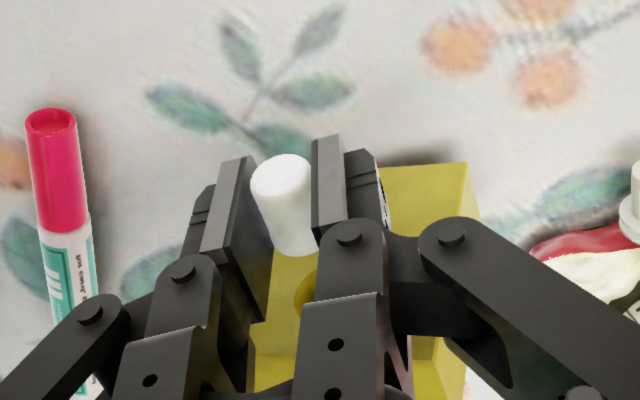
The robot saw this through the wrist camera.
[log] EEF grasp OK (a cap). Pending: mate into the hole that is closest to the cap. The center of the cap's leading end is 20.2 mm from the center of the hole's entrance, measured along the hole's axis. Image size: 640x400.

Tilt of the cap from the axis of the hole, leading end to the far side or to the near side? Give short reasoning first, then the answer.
Leading end at (304, 230)
20 mm back along its center line: (278, 172)
If it were straight, that would be at (276, 170)
The difference has a component of 3.1 px to the near side
At about 2.57 px/mm, that's 3.1 / 2.57 = 1.2 mm
Its back end leans asin(1.2 / 20) = 3° that way, so its leading end points to the far side
=> far side
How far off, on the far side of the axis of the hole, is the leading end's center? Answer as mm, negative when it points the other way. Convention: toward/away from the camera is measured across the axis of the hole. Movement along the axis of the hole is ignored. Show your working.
Leading end at (304, 230), hole at (332, 292)
Gap along the axis ≈ 20.2 mm
Pushed straight in, it lands at (329, 283)
Its miss has a component of 10.1 px to the far side
Scale that way ≈ 2.77 px/mm
Offset = 10.1 / 2.77 = 3.6 mm
=> 3.6
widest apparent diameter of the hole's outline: 83 px
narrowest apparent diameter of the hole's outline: 60 px
